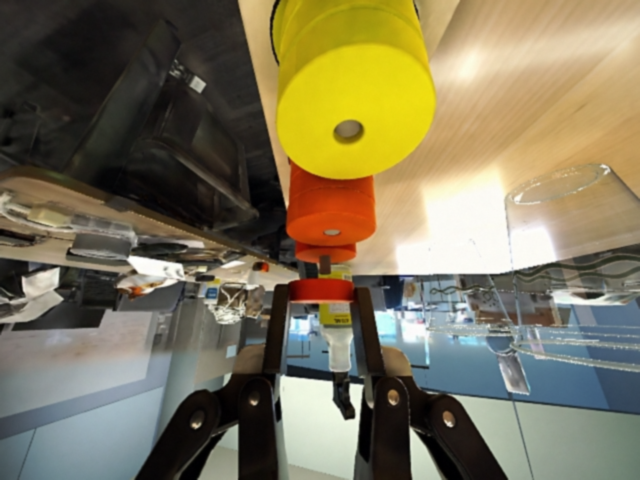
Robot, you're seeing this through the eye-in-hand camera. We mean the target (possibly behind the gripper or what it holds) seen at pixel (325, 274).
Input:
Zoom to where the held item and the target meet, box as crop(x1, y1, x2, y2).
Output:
crop(270, 230, 380, 340)
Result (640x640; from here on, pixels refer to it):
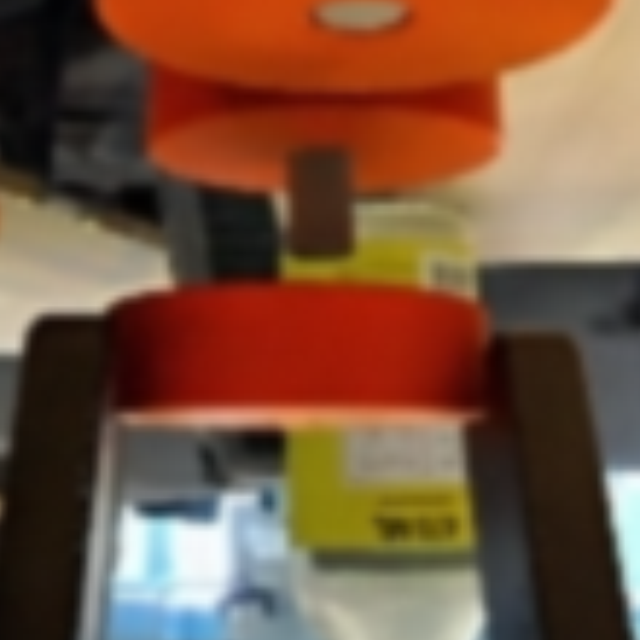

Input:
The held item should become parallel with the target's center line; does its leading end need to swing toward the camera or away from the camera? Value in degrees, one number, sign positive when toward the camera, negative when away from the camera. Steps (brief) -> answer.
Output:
If it were straight, the held item would be seen about 83° from end-on
It's seen about 82° from end-on
Its back end leans 83 - 82 = 1° toward the camera, so its leading end points away from the camera
=> 1

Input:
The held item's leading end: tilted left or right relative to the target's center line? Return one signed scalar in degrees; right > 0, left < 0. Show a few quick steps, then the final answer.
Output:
Leading end at (295, 310)
10 mm back along its center line: (295, 416)
If it were straight, that would be at (296, 416)
The difference has a component of 0.6 px left
At about 10.55 px/mm, that's 0.6 / 10.55 = 0.1 mm
Its back end leans asin(0.1 / 10) = 1° that way, so its leading end points right
=> 1

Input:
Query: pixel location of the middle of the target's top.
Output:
(321, 256)

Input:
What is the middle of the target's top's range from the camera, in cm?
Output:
12.3 cm

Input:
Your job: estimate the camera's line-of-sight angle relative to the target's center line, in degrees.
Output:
81 degrees

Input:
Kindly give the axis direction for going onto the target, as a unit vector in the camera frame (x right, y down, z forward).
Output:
[-0.01, -0.95, 0.32]

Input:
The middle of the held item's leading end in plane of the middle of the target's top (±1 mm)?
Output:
No

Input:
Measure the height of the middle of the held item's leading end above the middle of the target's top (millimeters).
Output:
5.7 mm

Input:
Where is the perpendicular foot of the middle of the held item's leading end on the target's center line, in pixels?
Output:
(322, 312)

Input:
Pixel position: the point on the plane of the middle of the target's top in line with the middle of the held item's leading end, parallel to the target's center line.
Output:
(295, 251)
